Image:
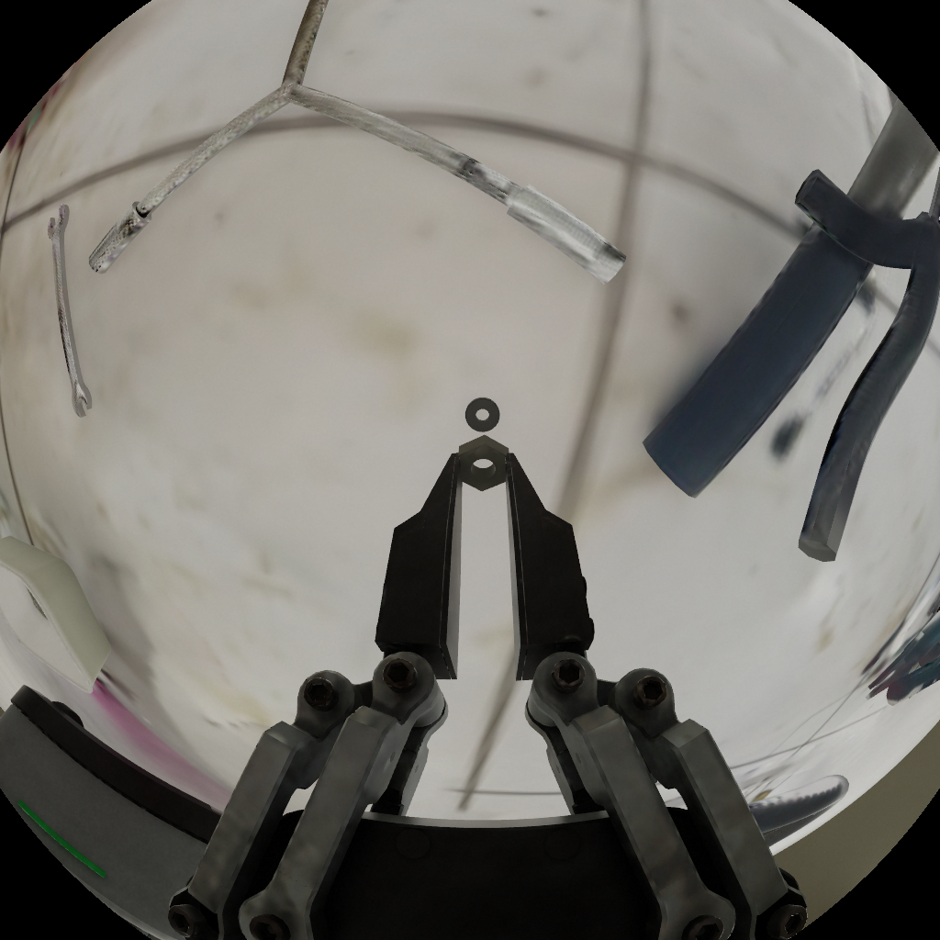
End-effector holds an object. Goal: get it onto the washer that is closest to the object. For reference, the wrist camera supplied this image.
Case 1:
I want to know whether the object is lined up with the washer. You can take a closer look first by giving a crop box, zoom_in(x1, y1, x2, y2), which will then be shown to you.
zoom_in(420, 380, 570, 530)
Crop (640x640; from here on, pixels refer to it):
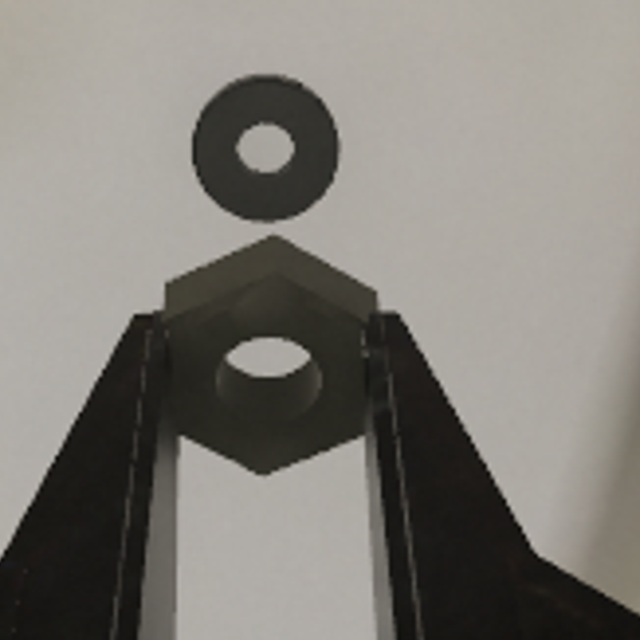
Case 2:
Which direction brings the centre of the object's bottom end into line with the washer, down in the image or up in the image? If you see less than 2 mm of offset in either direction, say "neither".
Up
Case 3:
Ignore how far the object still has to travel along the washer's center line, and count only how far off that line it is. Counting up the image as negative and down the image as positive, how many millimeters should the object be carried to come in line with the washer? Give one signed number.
-4.5 mm
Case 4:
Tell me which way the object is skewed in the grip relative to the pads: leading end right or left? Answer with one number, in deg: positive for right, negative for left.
0
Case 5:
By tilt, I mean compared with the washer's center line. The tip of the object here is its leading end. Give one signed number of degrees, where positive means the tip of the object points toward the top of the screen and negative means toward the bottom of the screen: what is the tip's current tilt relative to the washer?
14
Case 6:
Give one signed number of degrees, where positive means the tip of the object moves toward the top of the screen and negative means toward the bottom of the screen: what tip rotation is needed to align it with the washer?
-14
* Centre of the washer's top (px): (265, 152)
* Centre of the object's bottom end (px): (268, 331)
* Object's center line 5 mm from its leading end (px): (268, 373)
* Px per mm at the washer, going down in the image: 11.2
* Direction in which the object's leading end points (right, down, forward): [0.02, -0.57, 0.82]
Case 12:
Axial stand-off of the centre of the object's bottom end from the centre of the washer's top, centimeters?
Unclear when looking along the axis: about 2.70 to 4.30 cm. A look from the side would help.
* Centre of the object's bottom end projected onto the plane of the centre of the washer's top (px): (265, 202)
